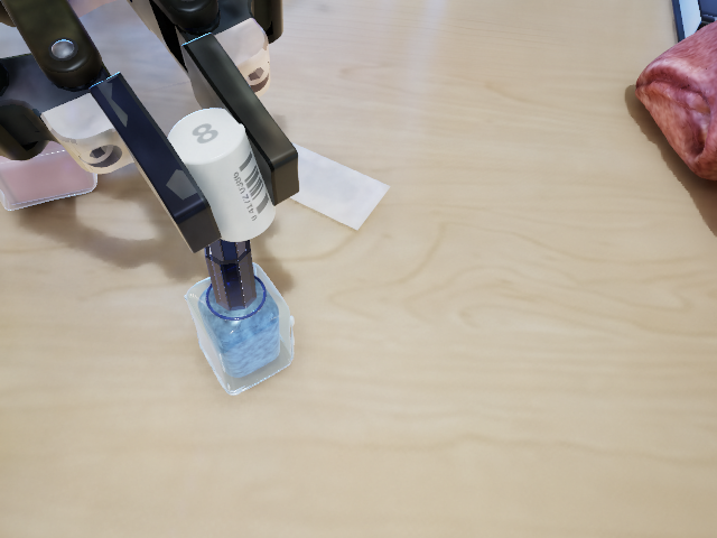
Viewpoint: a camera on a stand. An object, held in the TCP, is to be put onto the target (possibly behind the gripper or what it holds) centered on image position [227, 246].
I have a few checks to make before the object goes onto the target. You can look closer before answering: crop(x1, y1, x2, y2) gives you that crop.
crop(120, 80, 340, 300)
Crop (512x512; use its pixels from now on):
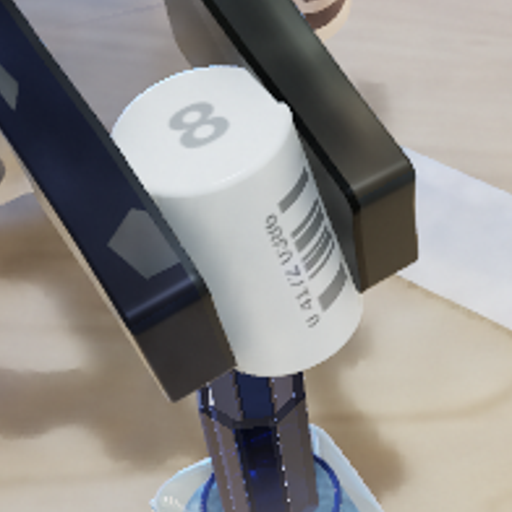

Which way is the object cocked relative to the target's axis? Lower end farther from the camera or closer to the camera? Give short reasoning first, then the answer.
If it were straight, the object would be seen about 44° from end-on
It's seen about 43° from end-on
Its upper end leans 44 - 43 = 1° closer to the camera, so its lower end points farther from the camera
So: Farther

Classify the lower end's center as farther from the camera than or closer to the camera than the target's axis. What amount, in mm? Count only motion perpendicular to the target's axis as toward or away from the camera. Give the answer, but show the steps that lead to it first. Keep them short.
Lower end at (285, 313), target at (251, 386)
Gap along the axis ≈ 15.0 mm
Pushed straight on, it lands at (296, 398)
Its miss has a component of 17.4 px closer to the camera
Scale that way ≈ 6.27 px/mm
Offset = 17.4 / 6.27 = 2.8 mm
So: Closer, 2.8 mm

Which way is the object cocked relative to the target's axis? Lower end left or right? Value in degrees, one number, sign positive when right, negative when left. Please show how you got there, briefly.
Lower end at (285, 313)
20 mm back along its center line: (225, 184)
If it were straight, that would be at (266, 172)
The difference has a component of 42.4 px left
At about 10.53 px/mm, that's 42.4 / 10.53 = 4.0 mm
Its upper end leans asin(4.0 / 20) = 12° that way, so its lower end points right
So: 12

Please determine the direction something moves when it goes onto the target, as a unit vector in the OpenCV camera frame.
[-0.09, 0.61, 0.79]

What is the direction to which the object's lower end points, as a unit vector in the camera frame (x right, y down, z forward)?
[0.10, 0.54, 0.84]

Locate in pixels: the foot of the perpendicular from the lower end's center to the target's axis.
(235, 301)

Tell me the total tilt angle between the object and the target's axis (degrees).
12°
